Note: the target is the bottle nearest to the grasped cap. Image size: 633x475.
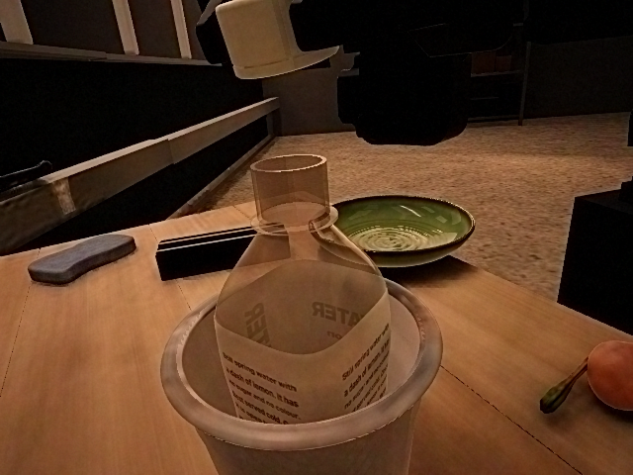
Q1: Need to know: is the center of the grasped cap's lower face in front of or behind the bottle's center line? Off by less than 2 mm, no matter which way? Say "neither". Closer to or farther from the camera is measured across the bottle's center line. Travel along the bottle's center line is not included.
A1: Behind
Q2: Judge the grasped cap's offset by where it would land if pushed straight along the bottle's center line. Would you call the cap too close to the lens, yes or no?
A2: No
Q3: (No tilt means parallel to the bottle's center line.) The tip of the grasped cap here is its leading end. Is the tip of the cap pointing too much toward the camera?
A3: No
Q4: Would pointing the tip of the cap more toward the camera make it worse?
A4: No
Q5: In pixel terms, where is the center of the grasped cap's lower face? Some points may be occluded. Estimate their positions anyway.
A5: (287, 62)
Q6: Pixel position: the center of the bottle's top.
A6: (288, 162)
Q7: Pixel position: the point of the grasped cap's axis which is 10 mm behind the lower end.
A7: (278, 26)
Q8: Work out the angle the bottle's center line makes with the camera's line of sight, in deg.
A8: 78.7
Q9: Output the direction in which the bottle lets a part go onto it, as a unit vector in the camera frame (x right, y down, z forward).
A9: [0.08, 0.92, 0.38]
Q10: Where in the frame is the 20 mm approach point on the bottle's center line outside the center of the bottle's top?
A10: (281, 97)
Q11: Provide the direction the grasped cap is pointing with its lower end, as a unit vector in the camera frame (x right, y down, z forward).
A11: [0.23, 0.81, 0.54]
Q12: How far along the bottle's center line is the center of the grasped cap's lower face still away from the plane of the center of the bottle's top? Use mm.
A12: 29.7 mm
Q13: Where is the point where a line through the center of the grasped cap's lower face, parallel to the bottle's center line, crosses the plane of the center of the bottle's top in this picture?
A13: (296, 159)
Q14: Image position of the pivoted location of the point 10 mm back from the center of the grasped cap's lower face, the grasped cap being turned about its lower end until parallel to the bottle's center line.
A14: (283, 25)
